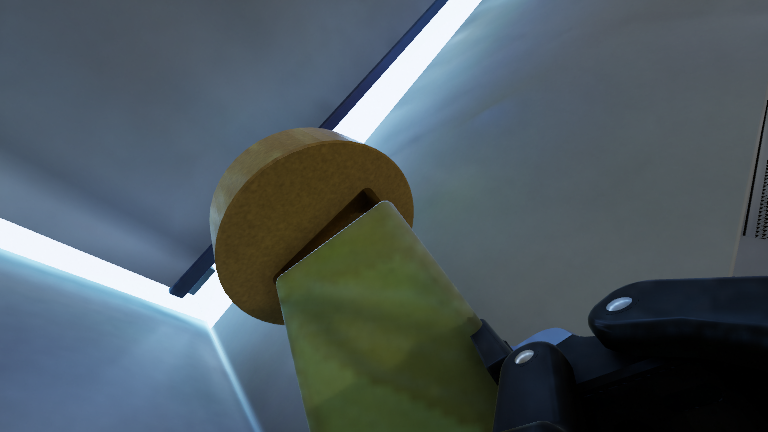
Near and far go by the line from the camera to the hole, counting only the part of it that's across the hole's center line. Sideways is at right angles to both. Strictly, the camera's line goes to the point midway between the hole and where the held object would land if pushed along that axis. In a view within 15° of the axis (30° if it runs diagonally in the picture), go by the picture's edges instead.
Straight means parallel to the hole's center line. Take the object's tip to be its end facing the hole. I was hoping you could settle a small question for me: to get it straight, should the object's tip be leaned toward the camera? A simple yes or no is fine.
No
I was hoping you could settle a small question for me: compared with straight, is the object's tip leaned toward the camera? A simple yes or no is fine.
Yes
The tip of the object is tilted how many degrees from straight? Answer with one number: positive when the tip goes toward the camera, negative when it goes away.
+10°
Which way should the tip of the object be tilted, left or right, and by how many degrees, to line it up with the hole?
Left, 11 degrees
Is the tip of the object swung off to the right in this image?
Yes.
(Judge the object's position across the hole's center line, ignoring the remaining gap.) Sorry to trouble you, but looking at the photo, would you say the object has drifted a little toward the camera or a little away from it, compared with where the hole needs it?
toward
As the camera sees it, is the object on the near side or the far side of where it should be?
the near side
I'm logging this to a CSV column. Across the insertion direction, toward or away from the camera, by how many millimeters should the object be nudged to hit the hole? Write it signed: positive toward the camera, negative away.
-5
